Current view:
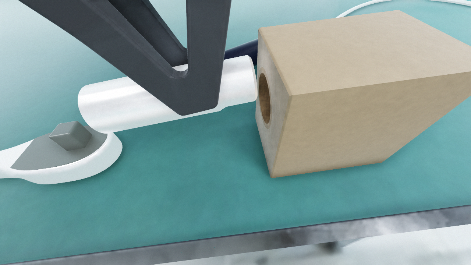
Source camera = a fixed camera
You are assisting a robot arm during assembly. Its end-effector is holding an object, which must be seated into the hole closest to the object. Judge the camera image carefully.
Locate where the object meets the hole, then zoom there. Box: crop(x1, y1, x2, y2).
crop(60, 0, 290, 230)
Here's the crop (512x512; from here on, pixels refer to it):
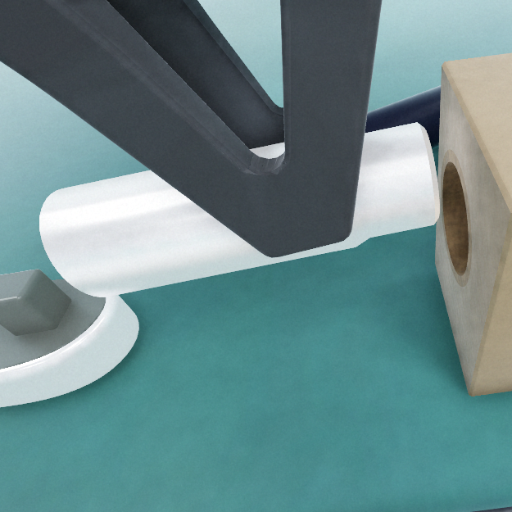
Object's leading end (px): [430, 174]
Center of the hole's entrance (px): [454, 220]
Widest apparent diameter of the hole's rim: 115 px
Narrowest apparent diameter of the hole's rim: 23 px
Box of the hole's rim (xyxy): [442, 161, 468, 276]
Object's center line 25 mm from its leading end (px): [296, 201]
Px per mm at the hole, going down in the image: 5.2
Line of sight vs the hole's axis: 78°
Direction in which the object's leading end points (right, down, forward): [0.98, -0.19, -0.03]
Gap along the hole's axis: 4 mm
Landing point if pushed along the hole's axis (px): [452, 171]
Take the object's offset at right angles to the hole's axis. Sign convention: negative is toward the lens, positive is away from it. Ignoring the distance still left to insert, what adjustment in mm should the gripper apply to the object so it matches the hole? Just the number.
3
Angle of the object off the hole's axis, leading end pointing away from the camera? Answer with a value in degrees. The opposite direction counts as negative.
-2
